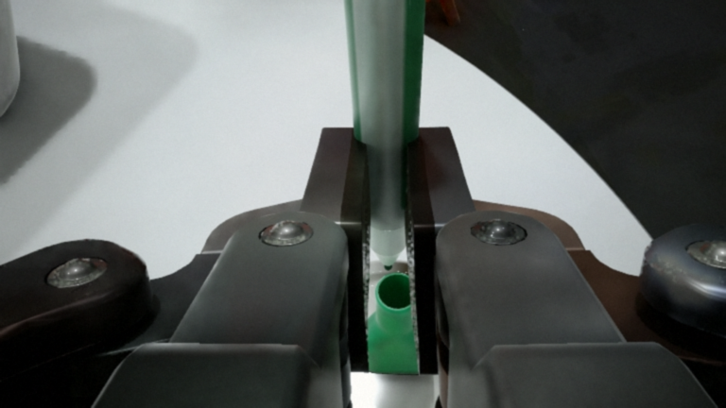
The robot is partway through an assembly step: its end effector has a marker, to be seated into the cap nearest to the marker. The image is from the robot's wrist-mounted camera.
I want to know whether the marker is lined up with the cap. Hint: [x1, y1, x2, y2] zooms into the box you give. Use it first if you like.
[270, 180, 460, 370]
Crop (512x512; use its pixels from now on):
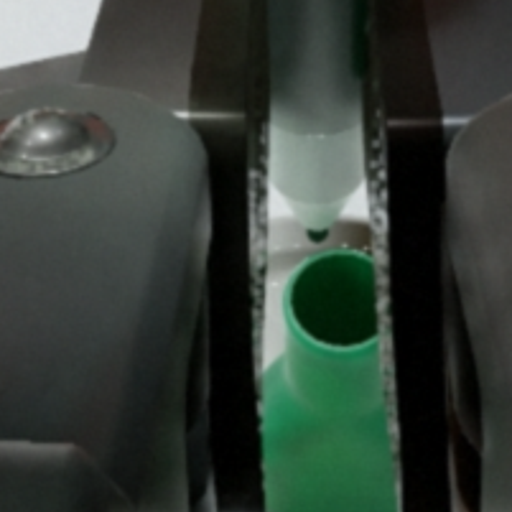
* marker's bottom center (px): (317, 244)
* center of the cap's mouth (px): (342, 299)
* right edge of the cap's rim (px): (393, 300)
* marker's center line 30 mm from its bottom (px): (314, 33)
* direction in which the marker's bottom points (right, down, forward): [0.04, 0.57, 0.82]
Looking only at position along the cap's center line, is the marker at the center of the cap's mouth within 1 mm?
no
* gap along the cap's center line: 1.41 cm
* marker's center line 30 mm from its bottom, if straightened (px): (316, 29)
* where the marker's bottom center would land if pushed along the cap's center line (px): (317, 320)
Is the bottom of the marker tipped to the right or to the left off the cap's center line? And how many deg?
0°
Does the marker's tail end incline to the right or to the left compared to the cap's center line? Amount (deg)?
0°
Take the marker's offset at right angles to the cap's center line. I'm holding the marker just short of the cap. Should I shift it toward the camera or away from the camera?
I should shift it away from the camera.
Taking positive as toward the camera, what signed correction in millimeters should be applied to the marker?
-2.2 mm
